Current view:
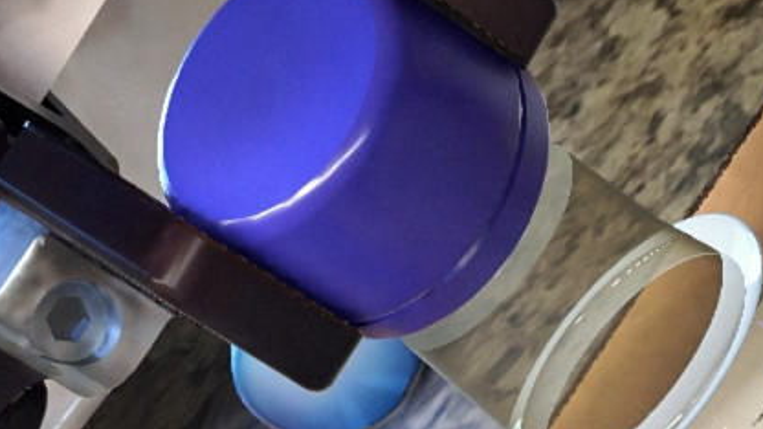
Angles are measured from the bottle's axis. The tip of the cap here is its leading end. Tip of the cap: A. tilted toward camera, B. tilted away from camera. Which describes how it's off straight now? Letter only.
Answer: B
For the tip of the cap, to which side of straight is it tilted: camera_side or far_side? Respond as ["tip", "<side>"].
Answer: ["tip", "far_side"]
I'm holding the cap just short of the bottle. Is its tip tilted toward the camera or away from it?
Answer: Away from the camera.
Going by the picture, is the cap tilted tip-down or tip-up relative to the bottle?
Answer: tip-up
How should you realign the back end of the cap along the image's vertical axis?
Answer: Tilt it up
